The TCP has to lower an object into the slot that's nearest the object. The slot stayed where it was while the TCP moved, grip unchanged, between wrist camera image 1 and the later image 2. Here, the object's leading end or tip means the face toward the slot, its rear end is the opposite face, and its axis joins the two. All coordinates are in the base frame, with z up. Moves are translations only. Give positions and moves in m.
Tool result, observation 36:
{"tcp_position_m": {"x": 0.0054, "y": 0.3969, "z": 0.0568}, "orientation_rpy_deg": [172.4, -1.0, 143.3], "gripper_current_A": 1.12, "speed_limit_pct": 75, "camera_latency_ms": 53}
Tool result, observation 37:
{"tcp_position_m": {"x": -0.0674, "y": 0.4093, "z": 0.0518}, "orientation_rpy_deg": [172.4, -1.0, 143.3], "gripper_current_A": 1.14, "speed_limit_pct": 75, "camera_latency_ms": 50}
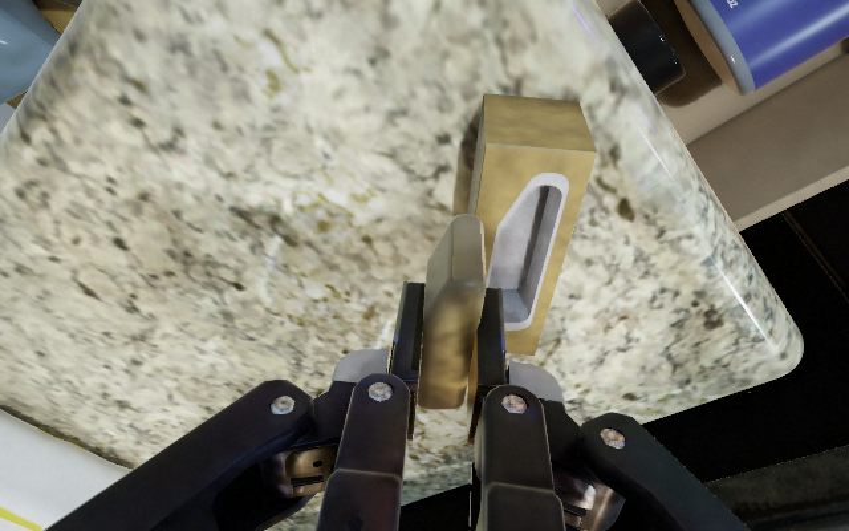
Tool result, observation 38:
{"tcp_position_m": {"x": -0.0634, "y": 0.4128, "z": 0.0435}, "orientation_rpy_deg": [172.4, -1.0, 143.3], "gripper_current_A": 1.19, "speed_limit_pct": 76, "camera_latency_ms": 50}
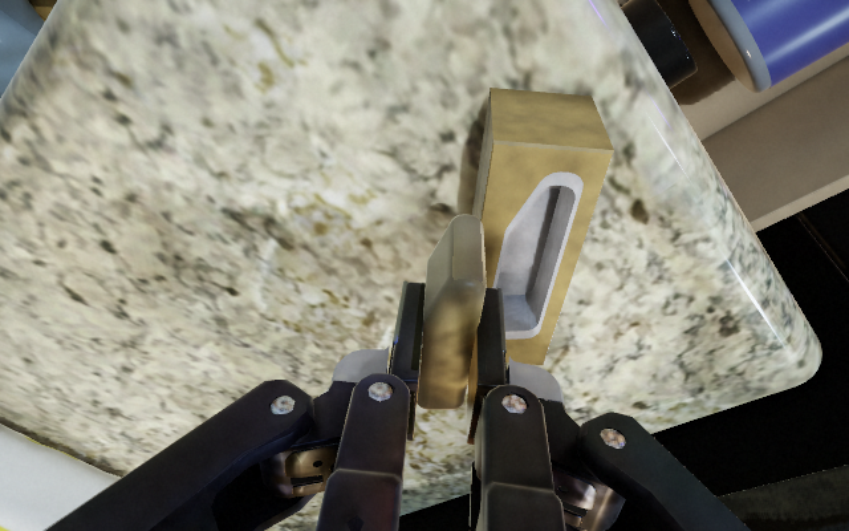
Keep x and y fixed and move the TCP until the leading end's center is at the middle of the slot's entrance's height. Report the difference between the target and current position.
{"x": 0.0000, "y": 0.0000, "z": -0.0019}
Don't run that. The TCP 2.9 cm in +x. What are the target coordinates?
{"x": -0.0344, "y": 0.4128, "z": 0.0435}
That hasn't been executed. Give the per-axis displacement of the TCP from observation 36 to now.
{"x": -0.0688, "y": 0.0159, "z": -0.0133}
